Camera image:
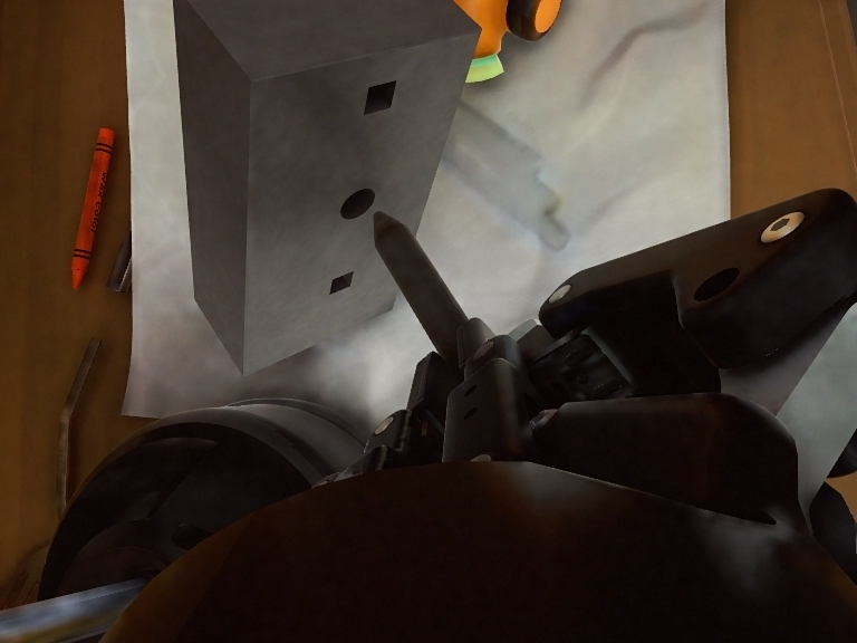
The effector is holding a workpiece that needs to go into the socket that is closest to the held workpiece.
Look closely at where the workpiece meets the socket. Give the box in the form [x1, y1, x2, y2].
[300, 130, 490, 320]
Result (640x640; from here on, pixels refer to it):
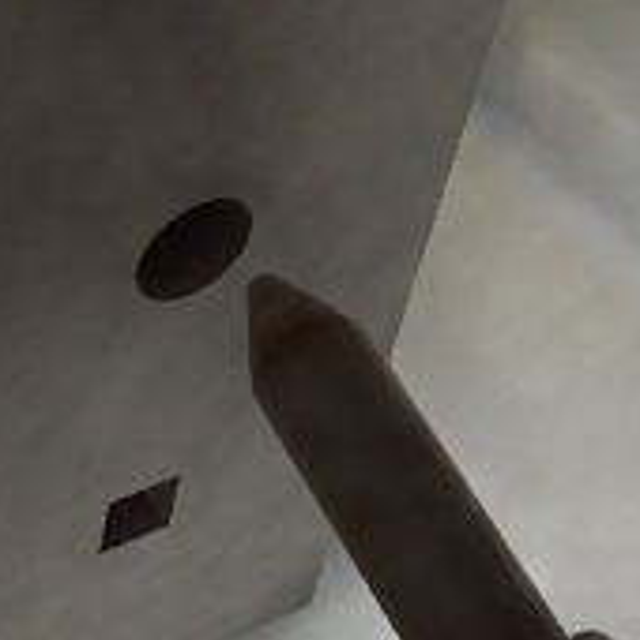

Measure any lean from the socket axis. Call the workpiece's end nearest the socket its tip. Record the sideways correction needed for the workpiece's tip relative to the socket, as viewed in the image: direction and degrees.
Left, 5.2°

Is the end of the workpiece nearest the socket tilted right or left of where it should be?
right

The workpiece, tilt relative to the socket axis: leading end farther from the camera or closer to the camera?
Farther

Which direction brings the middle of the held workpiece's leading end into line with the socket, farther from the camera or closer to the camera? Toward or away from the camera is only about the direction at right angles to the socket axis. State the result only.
Farther

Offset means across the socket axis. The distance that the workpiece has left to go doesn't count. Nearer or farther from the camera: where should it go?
farther
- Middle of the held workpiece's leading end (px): [259, 283]
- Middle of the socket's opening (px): [194, 250]
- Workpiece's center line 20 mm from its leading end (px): [346, 420]
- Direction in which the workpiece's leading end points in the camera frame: [-0.43, -0.71, 0.56]
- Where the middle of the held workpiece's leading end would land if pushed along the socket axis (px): [211, 224]
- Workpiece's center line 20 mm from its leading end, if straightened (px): [379, 430]
